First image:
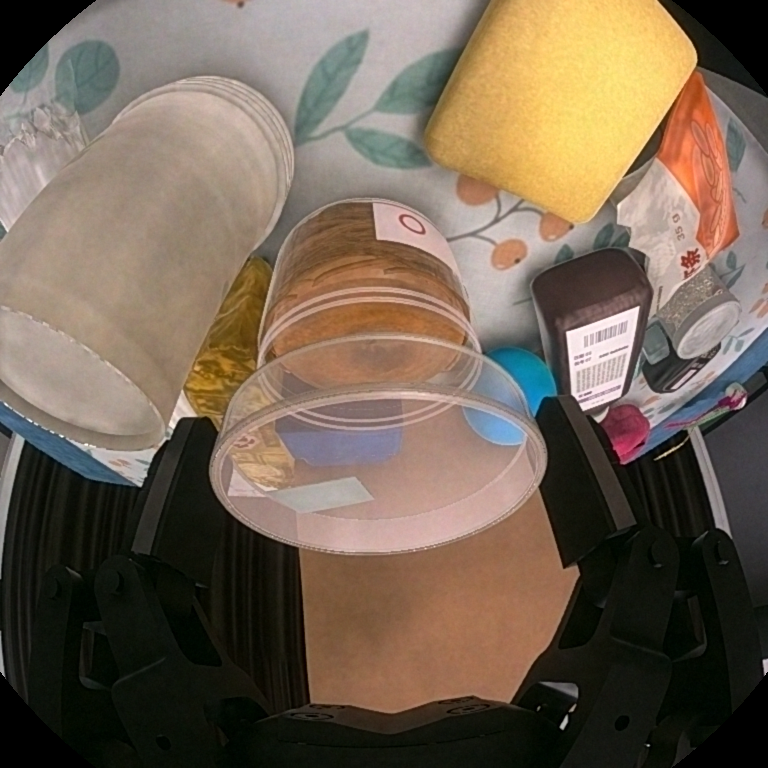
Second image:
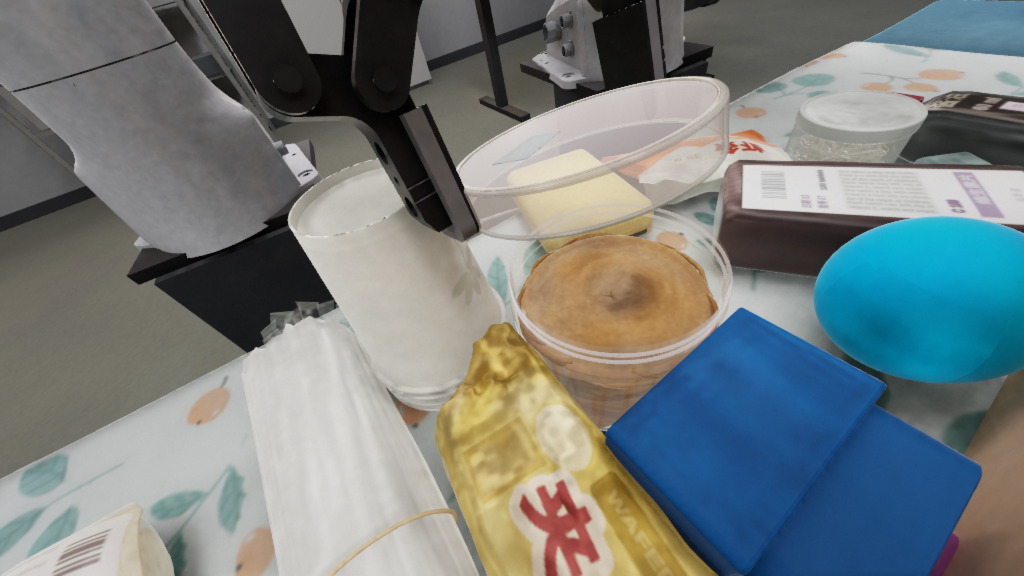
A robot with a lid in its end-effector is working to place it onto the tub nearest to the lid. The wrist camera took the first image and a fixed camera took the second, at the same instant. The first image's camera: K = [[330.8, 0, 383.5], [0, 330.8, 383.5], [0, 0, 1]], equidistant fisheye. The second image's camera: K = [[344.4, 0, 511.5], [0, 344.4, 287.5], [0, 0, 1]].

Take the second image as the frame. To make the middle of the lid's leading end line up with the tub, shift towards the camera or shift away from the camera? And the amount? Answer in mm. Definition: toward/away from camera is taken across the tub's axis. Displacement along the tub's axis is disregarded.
10 mm towards
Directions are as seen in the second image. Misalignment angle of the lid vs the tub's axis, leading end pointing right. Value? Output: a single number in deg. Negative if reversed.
10
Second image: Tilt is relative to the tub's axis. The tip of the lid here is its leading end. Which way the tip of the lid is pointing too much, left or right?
It points too much to the right.
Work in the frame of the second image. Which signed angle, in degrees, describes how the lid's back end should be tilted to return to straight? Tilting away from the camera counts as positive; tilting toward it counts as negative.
-9°
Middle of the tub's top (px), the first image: [370, 383]
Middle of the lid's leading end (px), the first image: [378, 460]
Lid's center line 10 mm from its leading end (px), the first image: [379, 492]
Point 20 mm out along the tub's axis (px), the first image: [374, 434]
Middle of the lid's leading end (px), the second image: [583, 172]
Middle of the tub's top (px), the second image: [611, 264]
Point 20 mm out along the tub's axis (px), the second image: [612, 221]
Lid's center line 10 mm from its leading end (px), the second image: [576, 142]
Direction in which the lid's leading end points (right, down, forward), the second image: [0.33, 0.77, 0.55]
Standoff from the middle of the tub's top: 34 mm
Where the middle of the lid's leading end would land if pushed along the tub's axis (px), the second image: [586, 247]
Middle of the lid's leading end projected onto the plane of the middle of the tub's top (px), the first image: [371, 359]
